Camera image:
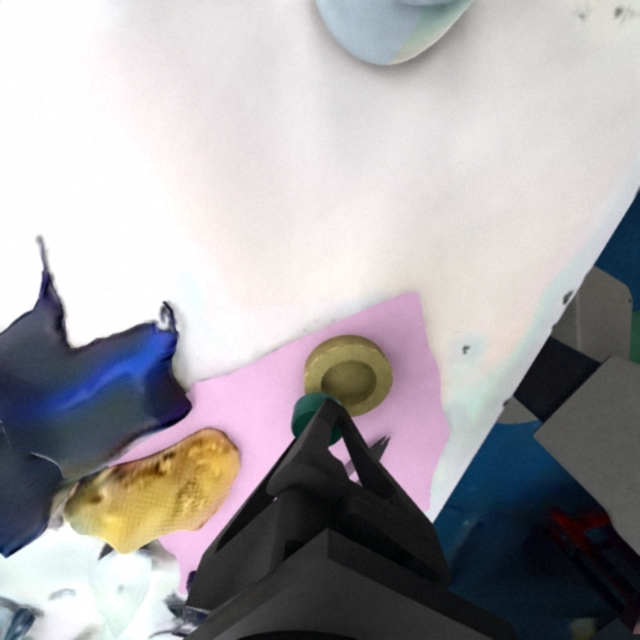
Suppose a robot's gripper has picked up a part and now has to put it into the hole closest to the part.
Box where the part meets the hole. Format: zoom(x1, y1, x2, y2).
zoom(230, 330, 410, 510)
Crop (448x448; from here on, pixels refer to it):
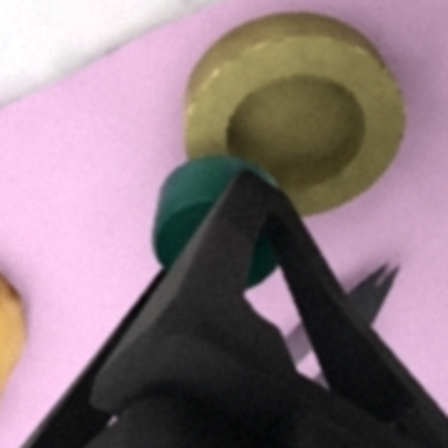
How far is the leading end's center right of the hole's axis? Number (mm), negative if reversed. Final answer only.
-23.5
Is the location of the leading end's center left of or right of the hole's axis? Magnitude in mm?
Left, 23.5 mm
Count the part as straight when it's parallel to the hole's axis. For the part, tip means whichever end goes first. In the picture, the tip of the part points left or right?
right
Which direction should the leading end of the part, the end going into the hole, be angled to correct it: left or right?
left
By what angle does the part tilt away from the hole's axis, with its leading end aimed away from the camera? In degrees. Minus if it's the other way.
1.2
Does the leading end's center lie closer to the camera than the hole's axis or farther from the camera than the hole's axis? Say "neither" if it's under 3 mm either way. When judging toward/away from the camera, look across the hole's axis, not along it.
Farther
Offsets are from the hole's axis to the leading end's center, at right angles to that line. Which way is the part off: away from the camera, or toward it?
away
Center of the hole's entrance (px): (296, 134)
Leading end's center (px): (220, 206)
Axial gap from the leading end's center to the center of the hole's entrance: 4.7 mm
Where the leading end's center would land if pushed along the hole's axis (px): (218, 193)
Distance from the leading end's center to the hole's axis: 27.9 mm
